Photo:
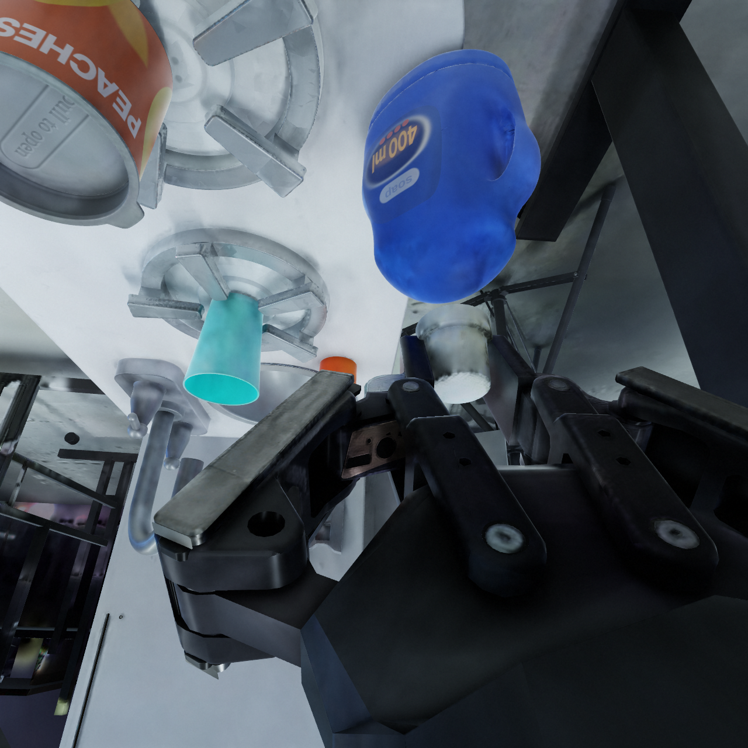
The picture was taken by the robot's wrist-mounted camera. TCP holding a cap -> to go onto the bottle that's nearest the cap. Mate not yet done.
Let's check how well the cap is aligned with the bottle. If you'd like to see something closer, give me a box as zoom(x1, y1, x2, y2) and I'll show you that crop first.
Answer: zoom(360, 240, 540, 420)
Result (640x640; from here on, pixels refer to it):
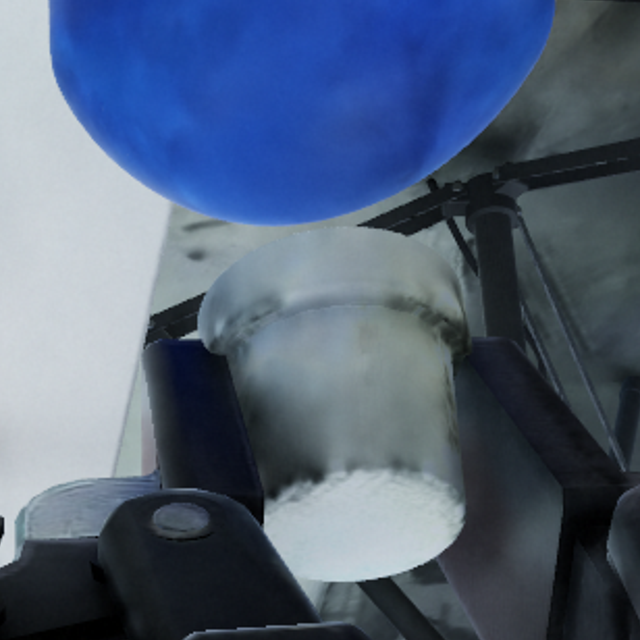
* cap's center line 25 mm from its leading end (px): [357, 532]
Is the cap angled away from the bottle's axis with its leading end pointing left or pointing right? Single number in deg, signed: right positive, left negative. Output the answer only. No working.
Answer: -3
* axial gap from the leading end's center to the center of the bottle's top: 17.6 mm
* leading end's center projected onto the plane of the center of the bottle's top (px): [319, 167]
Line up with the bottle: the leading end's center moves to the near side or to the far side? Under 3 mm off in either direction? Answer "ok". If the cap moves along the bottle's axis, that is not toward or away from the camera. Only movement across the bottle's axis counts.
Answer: ok
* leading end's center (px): [328, 312]
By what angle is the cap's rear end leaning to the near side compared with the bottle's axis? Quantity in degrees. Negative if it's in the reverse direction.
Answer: 5
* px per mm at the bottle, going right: 9.9
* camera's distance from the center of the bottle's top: 18.0 cm
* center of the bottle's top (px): [323, 177]
